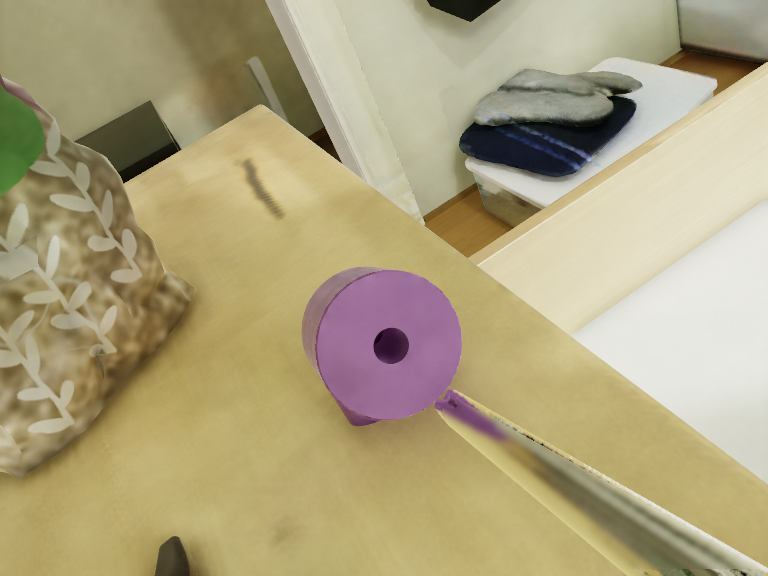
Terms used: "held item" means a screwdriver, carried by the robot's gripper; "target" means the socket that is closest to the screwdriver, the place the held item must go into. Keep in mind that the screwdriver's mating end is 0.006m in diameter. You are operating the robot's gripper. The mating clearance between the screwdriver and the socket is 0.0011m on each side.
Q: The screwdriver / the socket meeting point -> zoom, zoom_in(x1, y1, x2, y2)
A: zoom_in(370, 280, 560, 470)
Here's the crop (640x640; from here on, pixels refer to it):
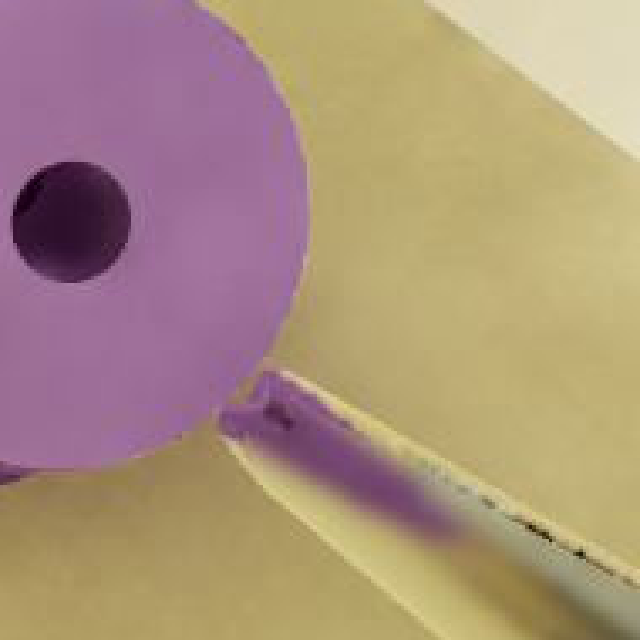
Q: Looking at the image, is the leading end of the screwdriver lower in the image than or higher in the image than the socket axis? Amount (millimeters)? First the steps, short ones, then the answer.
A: Leading end at (255,412), socket at (71,221)
Gap along the axis ≈ 25.3 mm
Pushed straight in, it lands at (135,327)
Its miss has a component of 108.0 px down in the image
Scale that way ≈ 14.7 px/mm
Offset = 108.0 / 14.7 = 7.3 mm
Final answer: 7.3 mm lower
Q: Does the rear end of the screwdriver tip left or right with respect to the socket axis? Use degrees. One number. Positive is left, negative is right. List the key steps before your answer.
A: Leading end at (255,412)
30 mm back along its center line: (406,517)
If it were straight, that would be at (476,569)
The difference has a component of 68.6 px left
At about 21.58 px/mm, that's 68.6 / 21.58 = 3.2 mm
Its rear end leans asin(3.2 / 30) = 6° that way, so its leading end points right
Final answer: 6
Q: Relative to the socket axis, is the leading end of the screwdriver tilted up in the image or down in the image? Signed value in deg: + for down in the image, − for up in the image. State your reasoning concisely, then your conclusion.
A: Leading end at (255,412)
30 mm back along its center line: (406,517)
If it were straight, that would be at (476,569)
The difference has a component of 56.1 px up in the image
At about 22.72 px/mm, that's 56.1 / 22.72 = 2.5 mm
Its rear end leans asin(2.5 / 30) = 5° that way, so its leading end points down in the image
Final answer: 5
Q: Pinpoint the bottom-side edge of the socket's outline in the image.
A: (71,283)
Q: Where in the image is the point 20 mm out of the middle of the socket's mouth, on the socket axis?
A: (154,271)
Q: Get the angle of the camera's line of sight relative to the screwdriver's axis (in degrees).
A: 15
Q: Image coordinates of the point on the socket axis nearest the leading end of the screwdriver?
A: (180,287)
